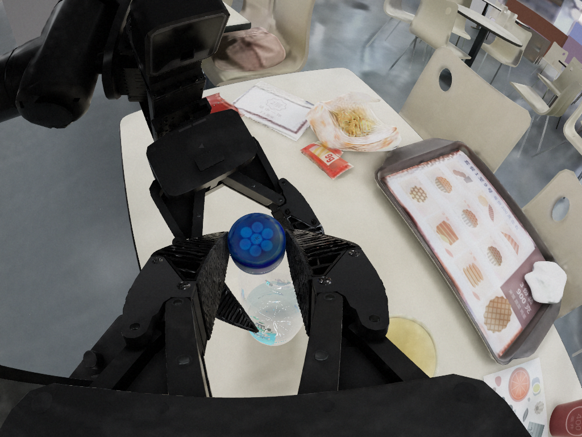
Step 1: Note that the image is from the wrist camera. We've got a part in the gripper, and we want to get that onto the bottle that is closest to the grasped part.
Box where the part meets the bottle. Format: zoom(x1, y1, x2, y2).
zoom(190, 160, 340, 310)
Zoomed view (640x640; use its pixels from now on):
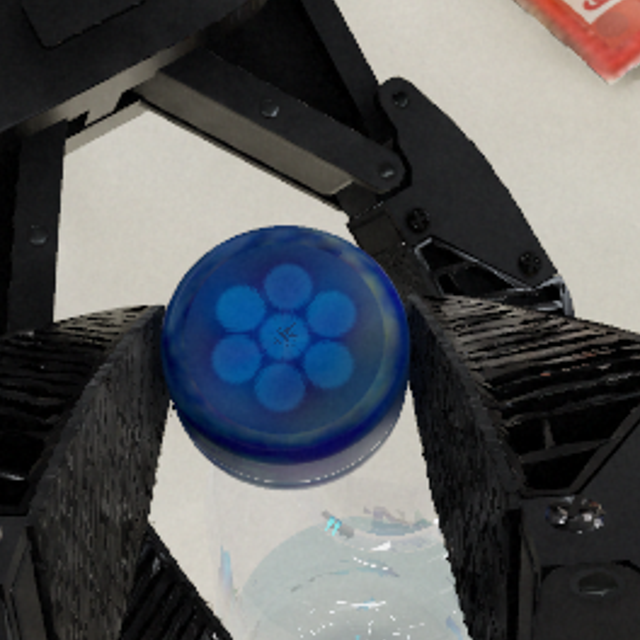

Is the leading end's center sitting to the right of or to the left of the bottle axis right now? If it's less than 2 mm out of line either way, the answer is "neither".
left

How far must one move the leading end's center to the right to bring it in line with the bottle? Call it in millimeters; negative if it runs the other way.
15

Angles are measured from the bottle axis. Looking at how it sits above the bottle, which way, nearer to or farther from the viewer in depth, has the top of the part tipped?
Toward the viewer

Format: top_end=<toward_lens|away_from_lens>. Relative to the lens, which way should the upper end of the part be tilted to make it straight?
top_end=away_from_lens

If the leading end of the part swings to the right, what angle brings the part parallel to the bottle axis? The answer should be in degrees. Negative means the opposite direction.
0

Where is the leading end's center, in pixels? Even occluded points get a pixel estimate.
(289, 375)

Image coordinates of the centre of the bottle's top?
(394, 410)

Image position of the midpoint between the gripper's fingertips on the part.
(288, 332)

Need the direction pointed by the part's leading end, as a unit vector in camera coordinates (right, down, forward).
[-0.07, 0.38, 0.92]

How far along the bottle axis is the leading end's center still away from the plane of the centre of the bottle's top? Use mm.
11 mm

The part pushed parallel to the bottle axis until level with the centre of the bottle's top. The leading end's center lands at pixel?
(290, 409)

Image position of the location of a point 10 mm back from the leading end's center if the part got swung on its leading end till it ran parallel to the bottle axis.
(287, 340)
